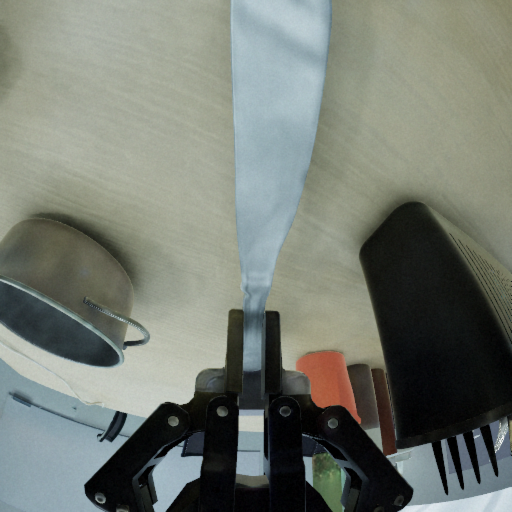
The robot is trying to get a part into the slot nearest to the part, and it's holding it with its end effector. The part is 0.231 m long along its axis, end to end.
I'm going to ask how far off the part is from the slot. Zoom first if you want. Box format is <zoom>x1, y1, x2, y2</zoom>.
<zoom>190, 300, 290, 400</zoom>
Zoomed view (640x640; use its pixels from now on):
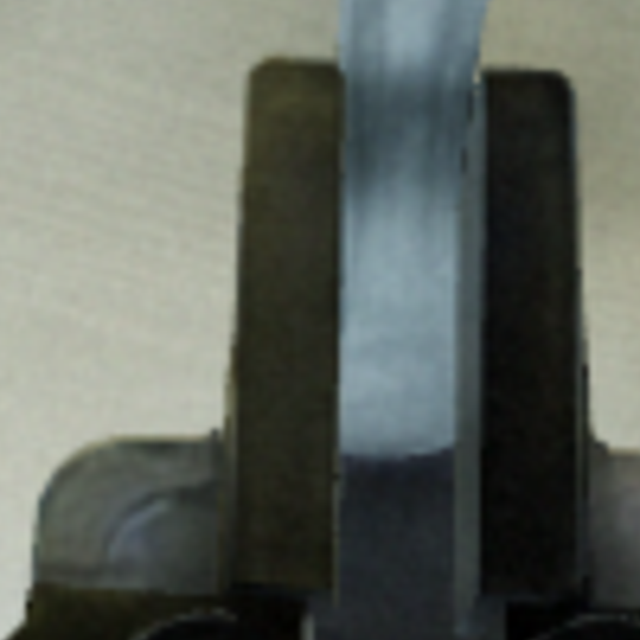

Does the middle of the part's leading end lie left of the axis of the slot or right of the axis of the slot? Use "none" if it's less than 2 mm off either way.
Left

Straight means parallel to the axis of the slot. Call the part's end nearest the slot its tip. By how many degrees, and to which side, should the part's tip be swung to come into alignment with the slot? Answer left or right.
2 degrees, left

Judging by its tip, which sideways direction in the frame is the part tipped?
Right
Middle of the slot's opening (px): [423, 462]
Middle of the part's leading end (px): [380, 448]
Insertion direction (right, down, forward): [-0.08, 0.67, 0.74]
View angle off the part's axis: 17 deg

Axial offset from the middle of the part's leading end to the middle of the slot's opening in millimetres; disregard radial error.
Hard to tell at this size: about 0 to 19 mm. A closer look would help.
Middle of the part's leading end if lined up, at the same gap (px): [425, 455]
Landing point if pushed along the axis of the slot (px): [378, 455]
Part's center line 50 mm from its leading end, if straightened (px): [413, 285]
